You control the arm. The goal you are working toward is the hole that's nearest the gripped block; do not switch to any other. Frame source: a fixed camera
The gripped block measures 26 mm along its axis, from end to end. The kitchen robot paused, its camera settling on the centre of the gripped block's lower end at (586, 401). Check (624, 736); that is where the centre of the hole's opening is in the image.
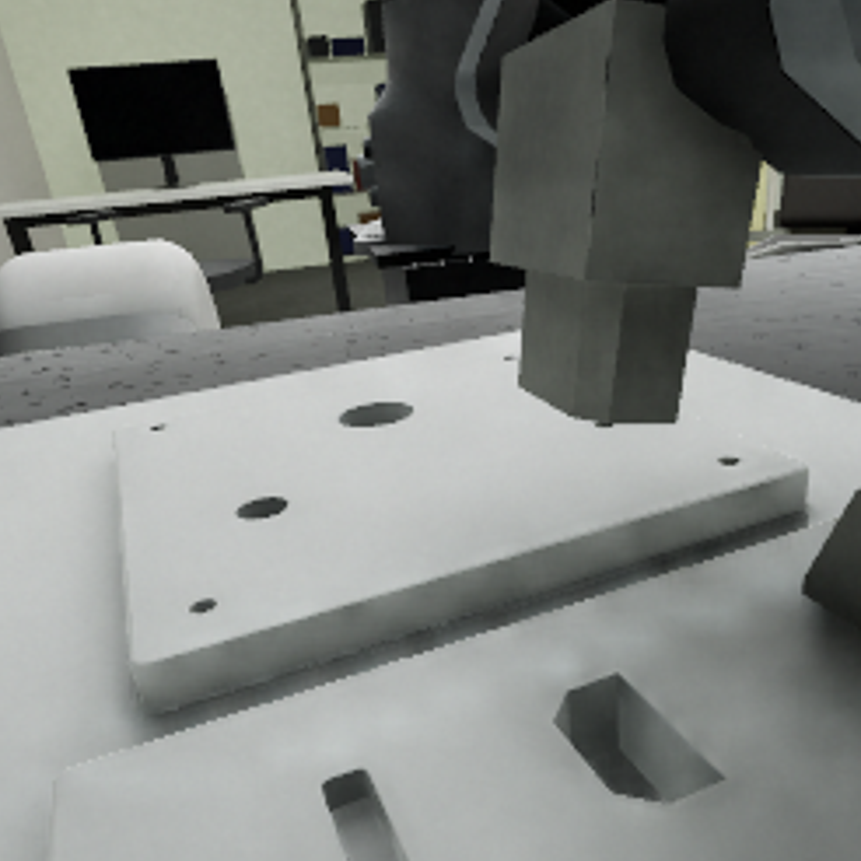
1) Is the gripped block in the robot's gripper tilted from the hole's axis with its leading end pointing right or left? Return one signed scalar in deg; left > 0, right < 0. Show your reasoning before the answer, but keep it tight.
Leading end at (586, 401)
20 mm back along its center line: (615, 139)
If it were straight, that would be at (578, 138)
The difference has a component of 37.0 px right
At about 13.54 px/mm, that's 37.0 / 13.54 = 2.7 mm
Its back end leans asin(2.7 / 20) = 8° that way, so its leading end points left
Answer: 8
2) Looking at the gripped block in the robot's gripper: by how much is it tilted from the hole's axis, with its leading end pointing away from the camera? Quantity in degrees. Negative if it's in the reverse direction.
-7
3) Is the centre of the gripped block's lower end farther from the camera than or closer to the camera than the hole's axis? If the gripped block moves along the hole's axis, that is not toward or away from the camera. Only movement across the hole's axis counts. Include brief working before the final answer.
Leading end at (586, 401), hole at (624, 736)
Gap along the axis ≈ 34.0 mm
Pushed straight in, it lands at (595, 713)
Its miss has a component of 22.4 px farther from the camera
Scale that way ≈ 6.53 px/mm
Offset = 22.4 / 6.53 = 3.4 mm
Answer: Farther
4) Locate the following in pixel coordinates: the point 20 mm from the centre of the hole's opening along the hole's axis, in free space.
(623, 563)
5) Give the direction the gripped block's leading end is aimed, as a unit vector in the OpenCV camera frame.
[-0.07, 0.93, 0.36]
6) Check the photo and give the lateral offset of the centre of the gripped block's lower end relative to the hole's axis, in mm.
4.5 mm
